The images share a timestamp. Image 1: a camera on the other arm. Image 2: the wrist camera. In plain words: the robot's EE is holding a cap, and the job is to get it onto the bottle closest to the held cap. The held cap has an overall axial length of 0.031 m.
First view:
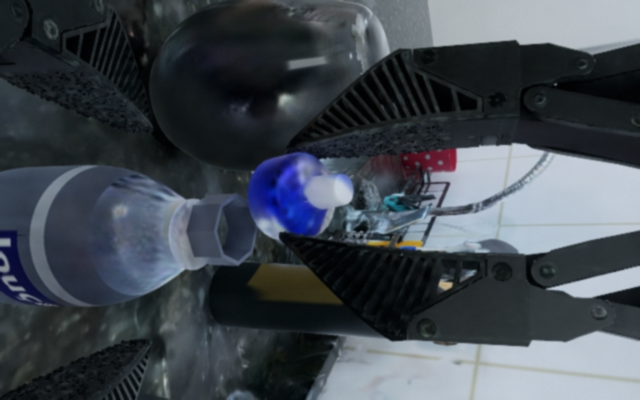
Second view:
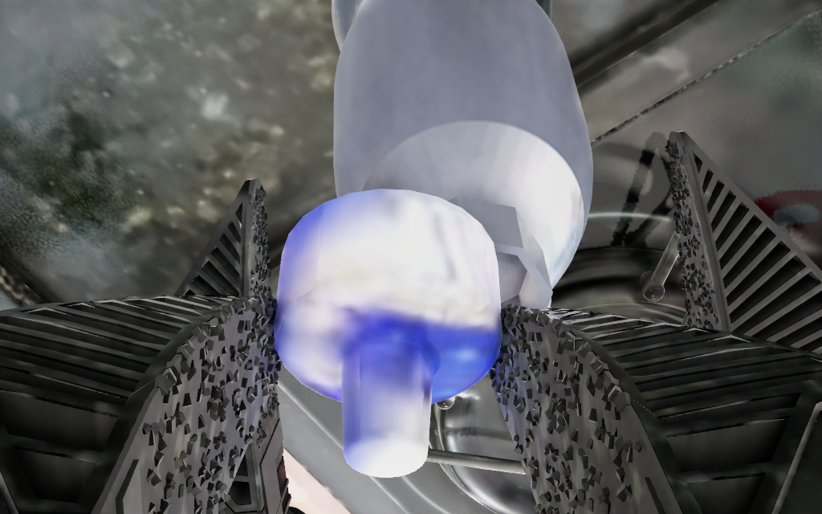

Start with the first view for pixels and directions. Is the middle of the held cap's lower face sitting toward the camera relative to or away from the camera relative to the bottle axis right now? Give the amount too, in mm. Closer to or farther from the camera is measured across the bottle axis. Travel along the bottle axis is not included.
away, 14.8 mm

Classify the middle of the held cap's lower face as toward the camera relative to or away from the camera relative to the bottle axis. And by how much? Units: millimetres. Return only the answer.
away, 14.8 mm

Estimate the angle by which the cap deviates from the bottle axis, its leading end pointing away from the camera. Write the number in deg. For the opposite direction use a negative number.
15

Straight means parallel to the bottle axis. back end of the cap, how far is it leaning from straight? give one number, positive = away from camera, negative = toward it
-15°
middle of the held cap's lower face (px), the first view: x=279, y=198
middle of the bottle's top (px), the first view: x=237, y=229
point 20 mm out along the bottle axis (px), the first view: x=287, y=228
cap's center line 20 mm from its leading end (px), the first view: x=319, y=192
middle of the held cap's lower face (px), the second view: x=389, y=262
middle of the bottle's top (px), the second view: x=472, y=304
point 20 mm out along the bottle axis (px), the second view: x=482, y=389
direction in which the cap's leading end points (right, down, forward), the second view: [0.00, -0.75, 0.66]
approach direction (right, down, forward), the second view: [-0.02, -0.54, 0.84]
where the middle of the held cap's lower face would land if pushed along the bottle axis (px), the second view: x=389, y=232
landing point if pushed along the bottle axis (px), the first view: x=260, y=199

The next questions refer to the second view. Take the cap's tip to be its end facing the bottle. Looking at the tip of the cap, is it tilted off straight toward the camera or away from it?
Toward

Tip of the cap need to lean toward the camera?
No
